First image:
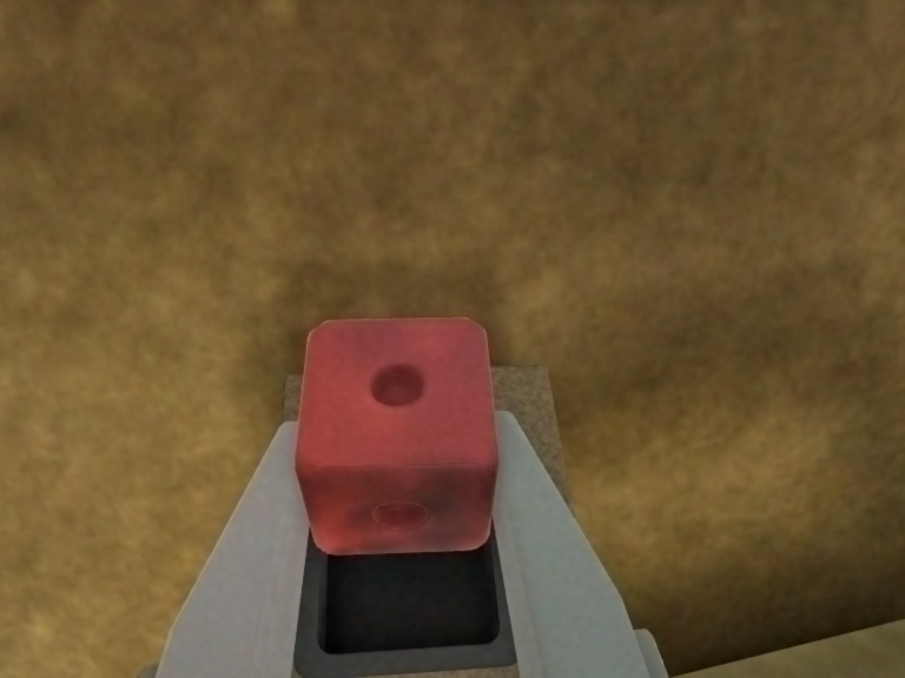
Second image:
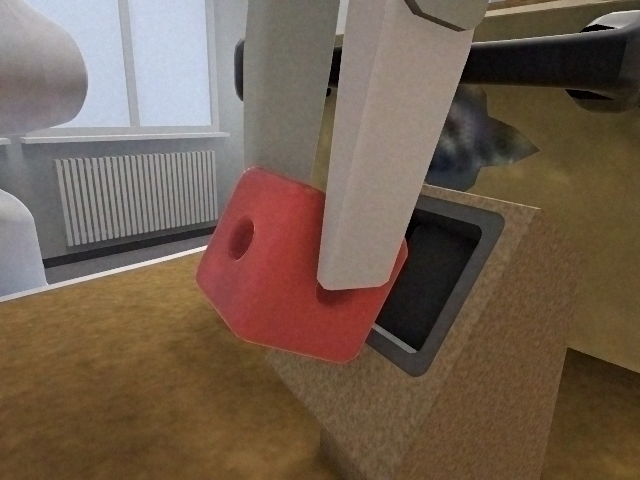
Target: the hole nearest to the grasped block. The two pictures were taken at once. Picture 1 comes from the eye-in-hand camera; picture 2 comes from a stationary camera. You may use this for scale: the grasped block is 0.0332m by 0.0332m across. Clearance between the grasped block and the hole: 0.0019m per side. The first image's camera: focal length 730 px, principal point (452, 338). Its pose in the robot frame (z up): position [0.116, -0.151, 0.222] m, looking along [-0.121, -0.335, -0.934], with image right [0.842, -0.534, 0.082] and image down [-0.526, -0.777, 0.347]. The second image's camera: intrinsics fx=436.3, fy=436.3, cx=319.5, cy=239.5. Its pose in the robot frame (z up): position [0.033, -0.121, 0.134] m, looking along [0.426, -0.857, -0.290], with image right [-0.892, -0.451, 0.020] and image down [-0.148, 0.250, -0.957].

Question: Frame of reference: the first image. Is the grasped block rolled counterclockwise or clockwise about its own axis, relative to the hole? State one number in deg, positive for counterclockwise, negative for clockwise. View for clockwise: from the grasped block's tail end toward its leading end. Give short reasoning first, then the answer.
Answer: Across its leading end, its midline runs from (323, 484) to (481, 479)
Matched to the hole, that would run from (323, 486) to (480, 477)
So it's rolled about 2° clockwise
Final answer: -2
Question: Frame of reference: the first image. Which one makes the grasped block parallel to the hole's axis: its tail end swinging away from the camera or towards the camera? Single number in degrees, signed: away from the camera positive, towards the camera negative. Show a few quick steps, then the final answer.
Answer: If it were straight, the grasped block would be seen about 26° from end-on
It's seen about 30° from end-on
Its tail end leans 30 - 26 = 4° away from the camera, so its leading end points towards the camera
Final answer: -4
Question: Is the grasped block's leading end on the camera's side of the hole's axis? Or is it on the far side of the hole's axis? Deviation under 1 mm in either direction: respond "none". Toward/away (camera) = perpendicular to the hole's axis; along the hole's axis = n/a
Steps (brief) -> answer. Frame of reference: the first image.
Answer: The first image: leading end at (402, 481), hole at (406, 558)
The second image: leading end at (347, 281), hole at (402, 269)
Let g be the gap along the axis, d the offset away from the first image's camera, and s the offset to the right in the first image
s ≈ -0.4 mm
In the first image it looks 15.2 mm out along the axis: 0.34 g + 0.94 d = 15.2
In the second image it looks 10.2 mm out along the axis: 0.69 g - 0.06 d + 0.72 s = 10.2
Solving: g = 16.1 mm, d = 10.3 mm
Final answer: Far side
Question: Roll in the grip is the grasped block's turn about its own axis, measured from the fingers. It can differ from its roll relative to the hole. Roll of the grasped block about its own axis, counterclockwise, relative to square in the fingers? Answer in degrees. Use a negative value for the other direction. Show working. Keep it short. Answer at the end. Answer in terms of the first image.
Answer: Across its leading end, its midline runs from (323, 484) to (481, 479)
Square in the fingers, that would run from (323, 486) to (481, 477)
So it's rolled about 2° clockwise
Final answer: -2
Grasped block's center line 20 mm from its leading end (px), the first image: (399, 426)
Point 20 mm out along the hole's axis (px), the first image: (405, 521)
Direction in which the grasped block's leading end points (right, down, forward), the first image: [-0.02, 0.66, 0.75]
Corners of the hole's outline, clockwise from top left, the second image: (390, 200), (486, 227), (416, 357), (335, 302)
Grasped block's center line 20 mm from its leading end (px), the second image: (287, 257)
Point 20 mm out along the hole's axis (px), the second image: (355, 240)
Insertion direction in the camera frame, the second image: [0.71, 0.41, 0.58]
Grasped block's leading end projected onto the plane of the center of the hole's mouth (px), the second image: (385, 301)
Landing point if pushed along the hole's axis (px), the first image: (403, 513)
